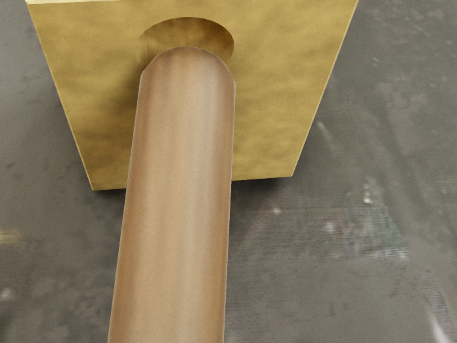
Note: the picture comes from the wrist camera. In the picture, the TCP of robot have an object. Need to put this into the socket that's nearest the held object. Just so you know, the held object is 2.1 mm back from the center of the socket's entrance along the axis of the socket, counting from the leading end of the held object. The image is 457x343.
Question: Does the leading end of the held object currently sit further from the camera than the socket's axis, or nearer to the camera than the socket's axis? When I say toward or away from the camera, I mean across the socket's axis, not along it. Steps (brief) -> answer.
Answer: Leading end at [189, 67], socket at [184, 50]
Gap along the axis ≈ 2.1 mm
Pushed straight in, it lands at [188, 60]
Its miss has a component of 10.8 px further from the camera
Scale that way ≈ 2.59 px/mm
Offset = 10.8 / 2.59 = 4.2 mm
=> further
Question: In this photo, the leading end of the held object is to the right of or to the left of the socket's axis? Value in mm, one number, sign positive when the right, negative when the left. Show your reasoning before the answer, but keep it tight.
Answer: Leading end at [189, 67], socket at [184, 50]
Gap along the axis ≈ 2.1 mm
Pushed straight in, it lands at [188, 60]
Its miss has a component of 3.2 px to the right
Scale that way ≈ 4.31 px/mm
Offset = 3.2 / 4.31 = 0.7 mm
=> 0.7
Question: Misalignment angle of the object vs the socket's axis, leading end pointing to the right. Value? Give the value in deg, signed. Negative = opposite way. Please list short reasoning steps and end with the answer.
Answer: Leading end at [189, 67]
50 mm back along its center line: [170, 278]
If it were straight, that would be at [209, 278]
The difference has a component of 38.1 px to the left
At about 5.16 px/mm, that's 38.1 / 5.16 = 7.4 mm
Its rear end leans asin(7.4 / 50) = 9° that way, so its leading end points to the right
=> 9
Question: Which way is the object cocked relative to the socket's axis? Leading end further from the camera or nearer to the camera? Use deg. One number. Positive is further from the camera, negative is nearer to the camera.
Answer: 1
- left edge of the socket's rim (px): [134, 54]
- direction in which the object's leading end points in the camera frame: [0.05, -0.88, 0.48]
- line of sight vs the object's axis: 54°
